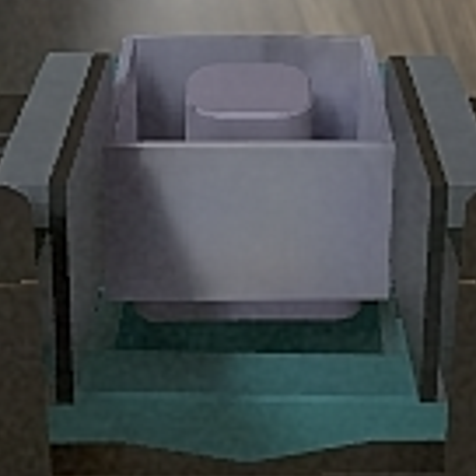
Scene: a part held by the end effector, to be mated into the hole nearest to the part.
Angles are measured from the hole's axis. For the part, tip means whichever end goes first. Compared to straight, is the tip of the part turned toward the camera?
No
